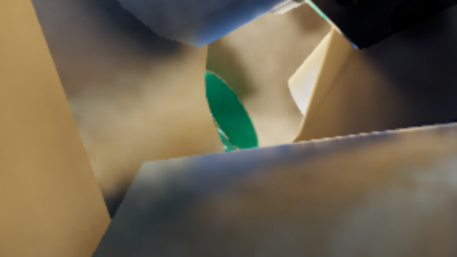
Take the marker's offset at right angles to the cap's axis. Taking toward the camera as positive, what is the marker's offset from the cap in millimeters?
2.0 mm
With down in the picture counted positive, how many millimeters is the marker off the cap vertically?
4.5 mm
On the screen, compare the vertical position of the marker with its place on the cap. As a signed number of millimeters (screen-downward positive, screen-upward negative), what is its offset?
+4.5 mm
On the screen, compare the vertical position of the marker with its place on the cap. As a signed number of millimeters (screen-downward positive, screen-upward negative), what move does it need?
-4.5 mm
